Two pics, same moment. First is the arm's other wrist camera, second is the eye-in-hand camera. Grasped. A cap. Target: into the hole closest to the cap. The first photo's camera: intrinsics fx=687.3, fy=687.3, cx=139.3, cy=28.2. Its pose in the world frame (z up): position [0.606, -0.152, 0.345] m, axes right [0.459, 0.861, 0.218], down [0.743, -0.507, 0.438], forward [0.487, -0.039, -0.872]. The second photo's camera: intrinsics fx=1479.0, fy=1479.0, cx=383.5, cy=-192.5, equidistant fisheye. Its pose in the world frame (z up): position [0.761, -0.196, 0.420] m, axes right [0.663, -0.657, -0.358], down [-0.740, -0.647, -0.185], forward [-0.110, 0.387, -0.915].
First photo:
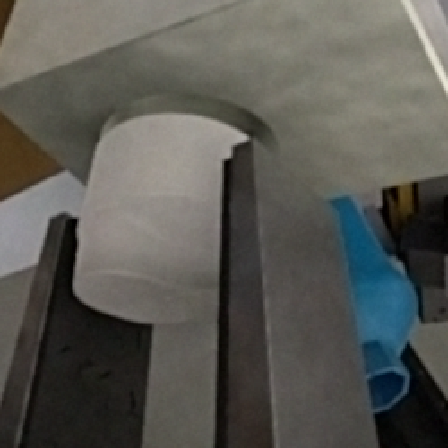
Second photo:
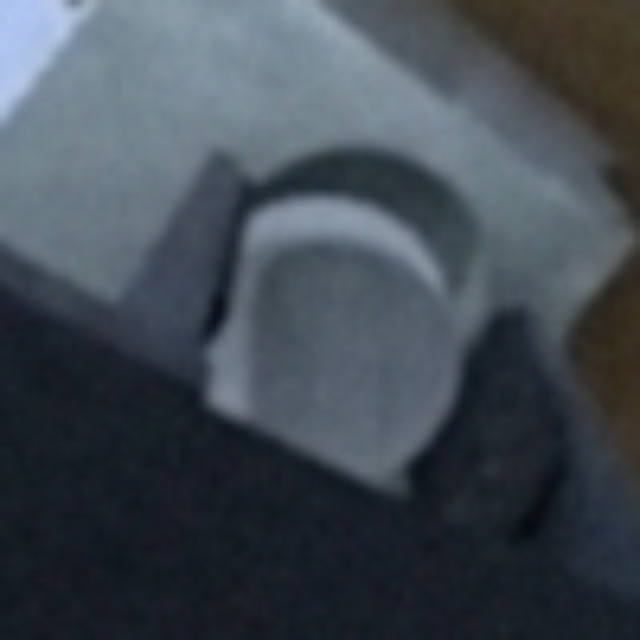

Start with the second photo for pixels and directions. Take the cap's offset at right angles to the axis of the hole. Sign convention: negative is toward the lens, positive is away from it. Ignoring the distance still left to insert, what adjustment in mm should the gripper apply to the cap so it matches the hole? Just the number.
-2.9
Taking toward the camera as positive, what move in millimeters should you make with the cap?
2.9 mm
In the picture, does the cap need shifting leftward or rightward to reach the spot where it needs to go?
It needs shifting rightward.
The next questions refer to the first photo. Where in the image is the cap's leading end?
[180, 168]
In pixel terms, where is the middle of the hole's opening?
[188, 151]
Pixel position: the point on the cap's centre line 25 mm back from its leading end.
[168, 302]
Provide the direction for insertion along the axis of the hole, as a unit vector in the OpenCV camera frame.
[0.12, -0.70, 0.71]
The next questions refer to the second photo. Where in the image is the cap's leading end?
[320, 317]
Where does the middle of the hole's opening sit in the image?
[354, 274]
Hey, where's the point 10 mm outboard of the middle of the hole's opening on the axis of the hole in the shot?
[355, 301]
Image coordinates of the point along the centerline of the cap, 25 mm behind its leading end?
[318, 398]
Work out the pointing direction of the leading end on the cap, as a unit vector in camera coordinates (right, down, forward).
[-0.03, -0.02, 1.00]
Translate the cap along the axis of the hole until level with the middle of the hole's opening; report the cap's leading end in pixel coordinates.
[320, 296]
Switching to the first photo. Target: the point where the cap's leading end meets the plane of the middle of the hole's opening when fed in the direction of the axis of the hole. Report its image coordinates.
[183, 135]
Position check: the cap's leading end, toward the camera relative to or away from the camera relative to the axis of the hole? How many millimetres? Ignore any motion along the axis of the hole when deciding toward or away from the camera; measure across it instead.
Toward, 5.1 mm
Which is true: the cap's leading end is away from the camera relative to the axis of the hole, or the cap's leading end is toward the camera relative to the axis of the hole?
Toward
